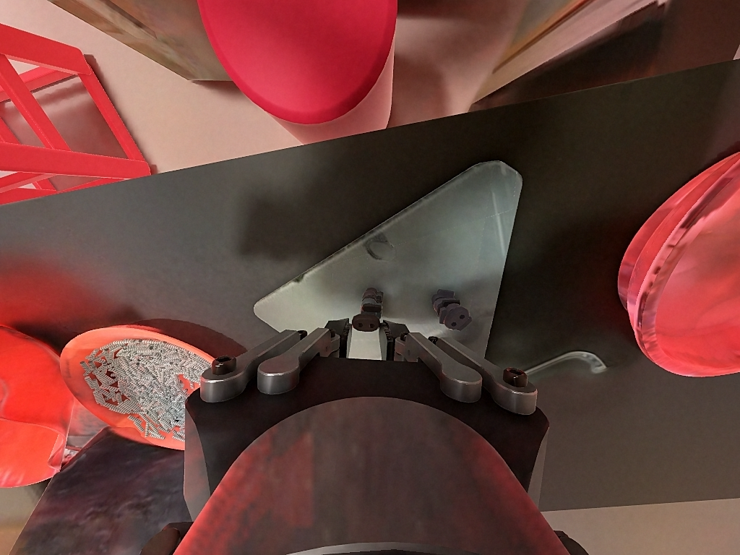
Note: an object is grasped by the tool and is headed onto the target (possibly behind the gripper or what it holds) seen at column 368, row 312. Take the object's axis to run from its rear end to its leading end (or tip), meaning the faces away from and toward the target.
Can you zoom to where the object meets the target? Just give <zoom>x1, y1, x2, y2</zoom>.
<zoom>330, 270, 430, 370</zoom>
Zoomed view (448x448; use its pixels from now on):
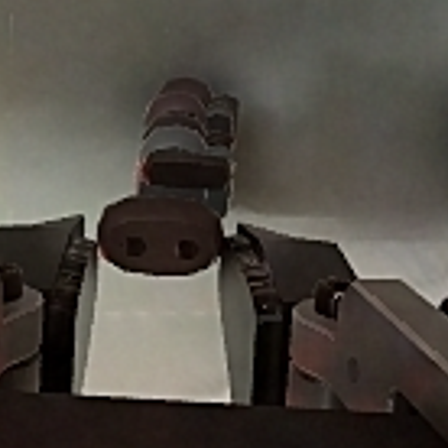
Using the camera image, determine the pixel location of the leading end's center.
[160, 222]
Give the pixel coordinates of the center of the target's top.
[171, 191]
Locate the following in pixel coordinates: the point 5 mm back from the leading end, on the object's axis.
[160, 240]
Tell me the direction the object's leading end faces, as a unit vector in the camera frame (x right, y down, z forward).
[-0.01, -0.44, 0.90]
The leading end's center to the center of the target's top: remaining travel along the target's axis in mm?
9.6 mm
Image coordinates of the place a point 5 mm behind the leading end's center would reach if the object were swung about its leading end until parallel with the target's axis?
[160, 239]
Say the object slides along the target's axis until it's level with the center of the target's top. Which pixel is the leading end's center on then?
[161, 192]
